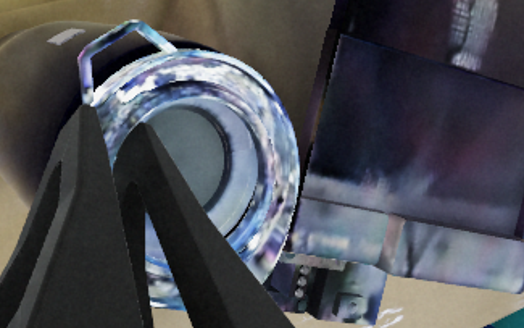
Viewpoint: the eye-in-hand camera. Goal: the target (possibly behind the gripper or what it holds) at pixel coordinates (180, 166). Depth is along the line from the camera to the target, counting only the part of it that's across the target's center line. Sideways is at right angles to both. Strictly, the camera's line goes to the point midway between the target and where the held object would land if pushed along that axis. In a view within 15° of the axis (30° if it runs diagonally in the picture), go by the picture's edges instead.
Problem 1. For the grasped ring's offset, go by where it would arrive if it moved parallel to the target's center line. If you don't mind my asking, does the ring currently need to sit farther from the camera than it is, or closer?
farther

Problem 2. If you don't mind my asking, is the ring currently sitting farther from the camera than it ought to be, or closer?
closer
